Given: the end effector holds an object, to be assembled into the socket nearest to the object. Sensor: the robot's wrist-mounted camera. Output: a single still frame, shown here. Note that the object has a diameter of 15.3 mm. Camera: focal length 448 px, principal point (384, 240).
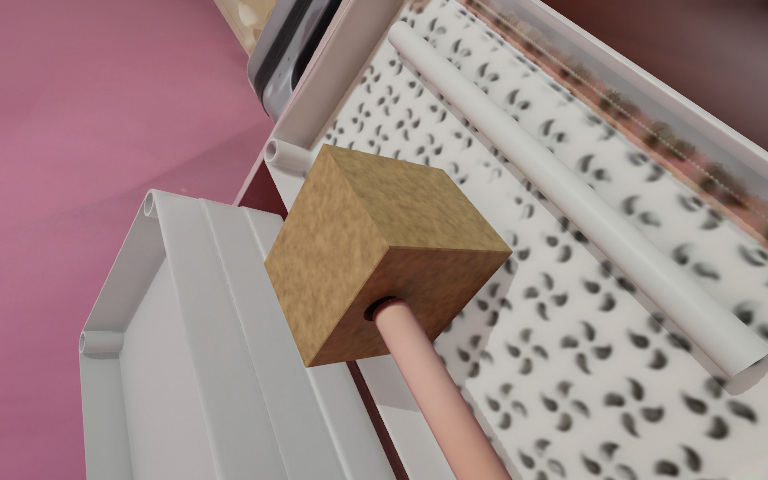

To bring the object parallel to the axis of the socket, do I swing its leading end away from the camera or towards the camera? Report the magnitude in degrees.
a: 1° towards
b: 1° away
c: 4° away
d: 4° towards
d
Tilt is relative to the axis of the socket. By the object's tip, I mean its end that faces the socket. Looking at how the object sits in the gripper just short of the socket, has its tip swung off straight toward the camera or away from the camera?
Its tip has swung 4° away from the camera.
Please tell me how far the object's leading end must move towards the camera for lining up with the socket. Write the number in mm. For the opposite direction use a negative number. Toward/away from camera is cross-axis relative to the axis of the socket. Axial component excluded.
0.0
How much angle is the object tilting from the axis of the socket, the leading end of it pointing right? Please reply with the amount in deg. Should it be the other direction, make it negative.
1
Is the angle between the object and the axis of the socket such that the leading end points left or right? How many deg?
right, 1°
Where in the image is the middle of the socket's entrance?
(381, 308)
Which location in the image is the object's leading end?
(389, 310)
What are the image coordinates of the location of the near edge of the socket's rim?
(376, 300)
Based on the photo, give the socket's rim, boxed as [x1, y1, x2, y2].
[363, 295, 399, 321]
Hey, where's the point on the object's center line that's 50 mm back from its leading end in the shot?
(452, 422)
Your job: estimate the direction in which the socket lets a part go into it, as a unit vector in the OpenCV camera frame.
[-0.44, -0.70, 0.56]
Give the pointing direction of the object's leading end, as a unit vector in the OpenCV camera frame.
[-0.42, -0.67, 0.62]
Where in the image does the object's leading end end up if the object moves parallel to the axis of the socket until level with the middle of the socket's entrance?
(386, 305)
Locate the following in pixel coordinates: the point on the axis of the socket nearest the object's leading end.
(384, 313)
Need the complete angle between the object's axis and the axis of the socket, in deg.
4°
